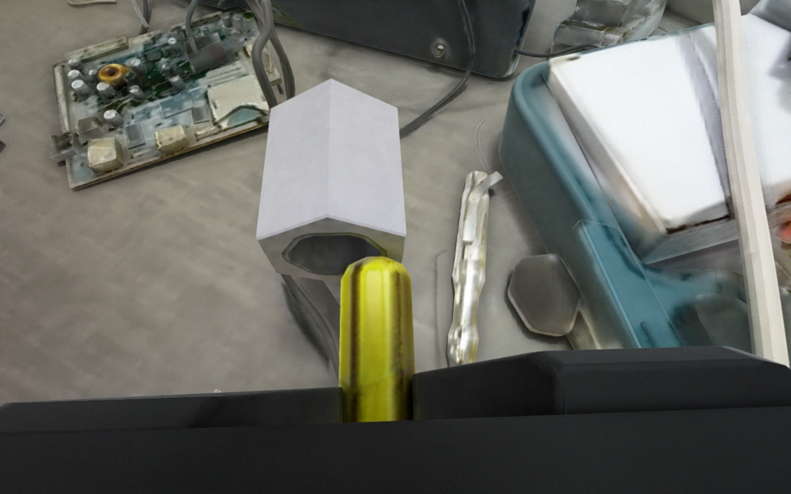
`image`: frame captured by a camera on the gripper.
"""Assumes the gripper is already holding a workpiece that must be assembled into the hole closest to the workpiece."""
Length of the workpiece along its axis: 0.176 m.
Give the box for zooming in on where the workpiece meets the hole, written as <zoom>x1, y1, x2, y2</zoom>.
<zoom>220, 200, 500, 480</zoom>
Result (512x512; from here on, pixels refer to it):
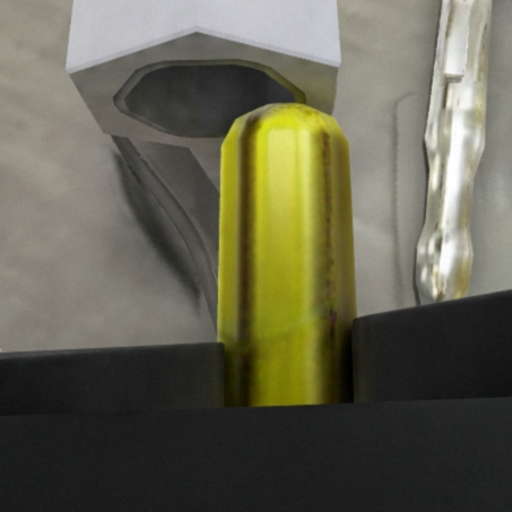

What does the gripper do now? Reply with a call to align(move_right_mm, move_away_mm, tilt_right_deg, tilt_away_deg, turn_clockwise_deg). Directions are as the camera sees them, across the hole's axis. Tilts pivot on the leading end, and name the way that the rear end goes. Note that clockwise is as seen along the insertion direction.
align(-11.0, 0.4, 0, -13, 0)

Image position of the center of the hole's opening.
[211, 103]

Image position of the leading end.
[283, 107]

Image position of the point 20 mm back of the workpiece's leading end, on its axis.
[287, 240]

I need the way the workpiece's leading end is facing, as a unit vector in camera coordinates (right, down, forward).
[-0.04, -0.97, 0.22]

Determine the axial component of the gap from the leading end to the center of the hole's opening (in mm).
1.1

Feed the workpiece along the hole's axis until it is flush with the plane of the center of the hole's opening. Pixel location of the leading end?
[283, 101]
